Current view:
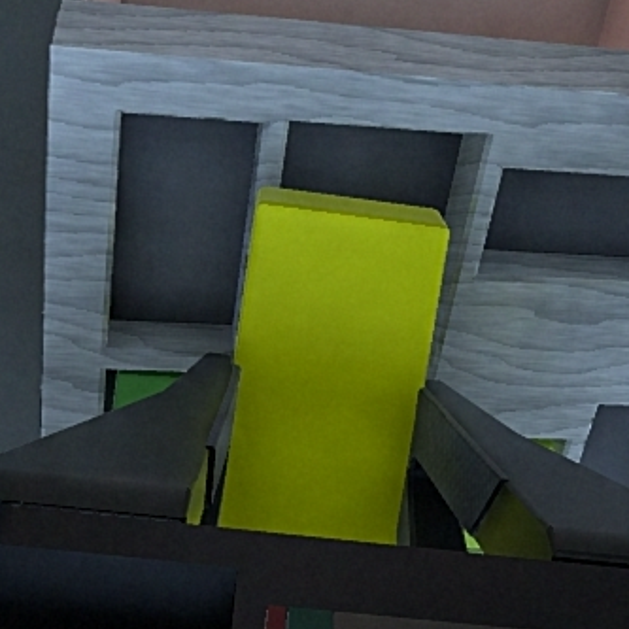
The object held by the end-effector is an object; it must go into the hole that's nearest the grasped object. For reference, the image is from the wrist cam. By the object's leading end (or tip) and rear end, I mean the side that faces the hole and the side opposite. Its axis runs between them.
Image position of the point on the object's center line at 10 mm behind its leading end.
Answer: (325, 397)

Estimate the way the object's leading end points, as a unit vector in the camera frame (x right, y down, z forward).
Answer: [-0.09, -0.15, 0.98]

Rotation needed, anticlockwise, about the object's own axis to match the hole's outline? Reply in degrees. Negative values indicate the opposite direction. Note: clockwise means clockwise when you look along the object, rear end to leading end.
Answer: 2

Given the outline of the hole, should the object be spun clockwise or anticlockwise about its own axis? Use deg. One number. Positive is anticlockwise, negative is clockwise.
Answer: 2

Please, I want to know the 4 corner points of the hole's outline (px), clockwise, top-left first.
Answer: (286, 119), (491, 135), (422, 425), (244, 421)

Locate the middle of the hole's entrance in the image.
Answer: (360, 286)

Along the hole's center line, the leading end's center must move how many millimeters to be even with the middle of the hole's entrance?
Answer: 13.7 mm

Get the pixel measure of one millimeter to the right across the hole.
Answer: 6.0

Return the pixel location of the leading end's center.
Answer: (323, 374)

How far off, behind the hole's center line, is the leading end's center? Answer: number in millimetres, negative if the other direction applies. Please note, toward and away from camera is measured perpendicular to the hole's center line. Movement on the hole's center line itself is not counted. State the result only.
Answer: 5.2

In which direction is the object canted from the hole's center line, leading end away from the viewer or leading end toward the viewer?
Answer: Away

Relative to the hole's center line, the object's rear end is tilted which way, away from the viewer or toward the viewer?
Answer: Toward

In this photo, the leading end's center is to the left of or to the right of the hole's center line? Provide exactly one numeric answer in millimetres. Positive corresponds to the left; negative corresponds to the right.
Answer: 8.3

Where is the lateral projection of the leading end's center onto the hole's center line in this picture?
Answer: (371, 340)
